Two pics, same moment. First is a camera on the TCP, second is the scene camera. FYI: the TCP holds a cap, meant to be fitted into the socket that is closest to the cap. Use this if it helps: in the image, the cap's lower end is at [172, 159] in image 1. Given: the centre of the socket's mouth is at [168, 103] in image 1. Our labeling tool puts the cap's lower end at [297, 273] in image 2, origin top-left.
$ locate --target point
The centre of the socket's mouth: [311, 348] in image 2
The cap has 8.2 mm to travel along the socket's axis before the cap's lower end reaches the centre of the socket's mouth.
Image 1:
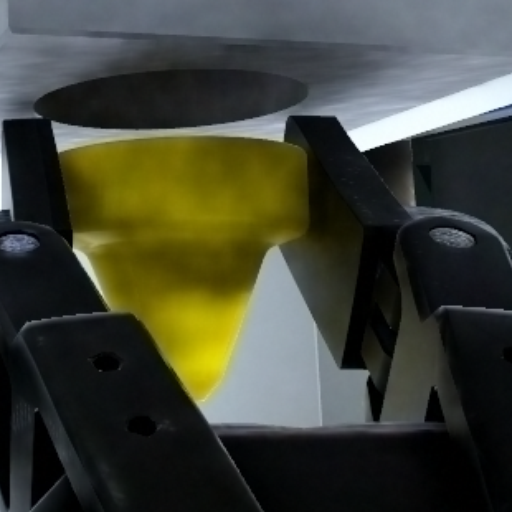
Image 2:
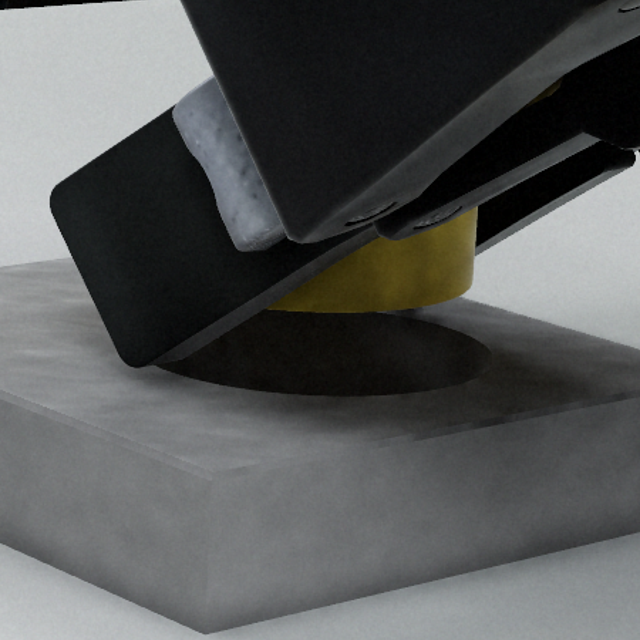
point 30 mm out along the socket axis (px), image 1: [177, 307]
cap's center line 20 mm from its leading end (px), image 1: [176, 294]
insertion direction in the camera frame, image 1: [-0.02, -0.99, 0.13]
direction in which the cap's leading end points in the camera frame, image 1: [-0.01, -0.99, 0.13]
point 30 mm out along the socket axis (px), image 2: [325, 78]
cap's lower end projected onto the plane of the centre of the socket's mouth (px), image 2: [294, 345]
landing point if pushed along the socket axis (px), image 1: [170, 105]
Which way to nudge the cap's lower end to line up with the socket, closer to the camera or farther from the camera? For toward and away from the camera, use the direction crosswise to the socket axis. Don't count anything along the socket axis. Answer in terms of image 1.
closer
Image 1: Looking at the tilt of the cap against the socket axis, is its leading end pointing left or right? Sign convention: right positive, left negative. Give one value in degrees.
1
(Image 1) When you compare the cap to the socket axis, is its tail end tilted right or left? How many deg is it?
1° left
